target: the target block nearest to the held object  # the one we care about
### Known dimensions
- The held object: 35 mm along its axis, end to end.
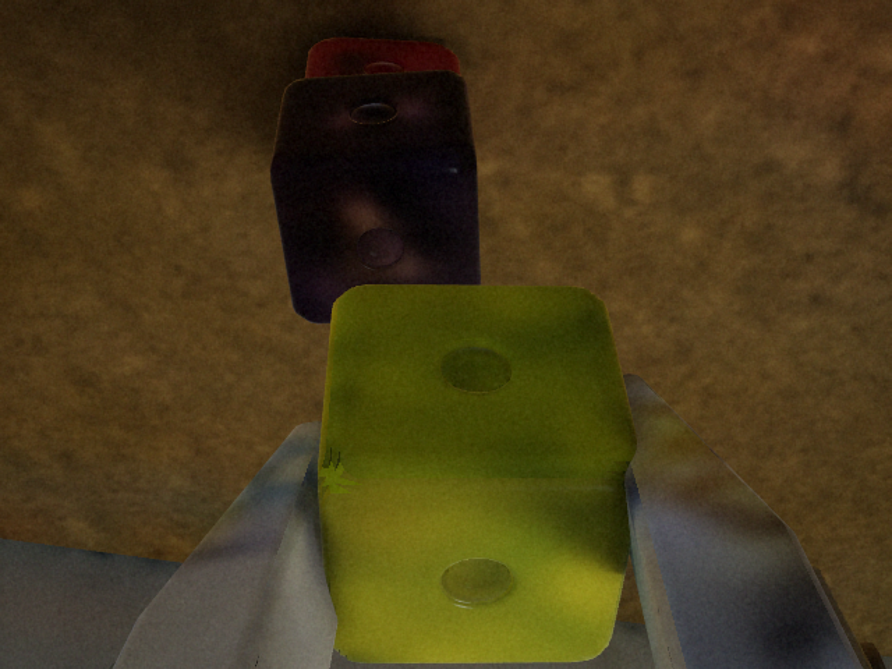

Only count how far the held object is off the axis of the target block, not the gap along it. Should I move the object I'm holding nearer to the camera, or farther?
I should move it farther.
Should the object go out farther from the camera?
Yes
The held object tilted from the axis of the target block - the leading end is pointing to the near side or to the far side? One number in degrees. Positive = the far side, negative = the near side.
0
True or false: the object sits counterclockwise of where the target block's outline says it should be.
False.
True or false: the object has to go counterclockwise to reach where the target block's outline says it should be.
True.
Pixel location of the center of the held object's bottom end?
(464, 377)
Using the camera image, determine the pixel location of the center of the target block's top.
(380, 249)
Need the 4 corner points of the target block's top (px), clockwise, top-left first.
(270, 171), (473, 159), (478, 318), (297, 329)
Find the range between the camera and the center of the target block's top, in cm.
19.2 cm
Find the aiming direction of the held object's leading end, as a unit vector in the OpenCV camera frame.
[-0.03, -0.64, 0.77]
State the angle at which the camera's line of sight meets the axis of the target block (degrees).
35
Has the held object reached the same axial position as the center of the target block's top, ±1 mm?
No
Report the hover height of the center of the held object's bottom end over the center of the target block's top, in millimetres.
45.7
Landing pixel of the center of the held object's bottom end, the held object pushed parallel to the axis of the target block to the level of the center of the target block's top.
(450, 202)
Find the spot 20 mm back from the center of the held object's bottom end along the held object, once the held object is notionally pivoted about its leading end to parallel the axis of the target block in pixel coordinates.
(473, 483)
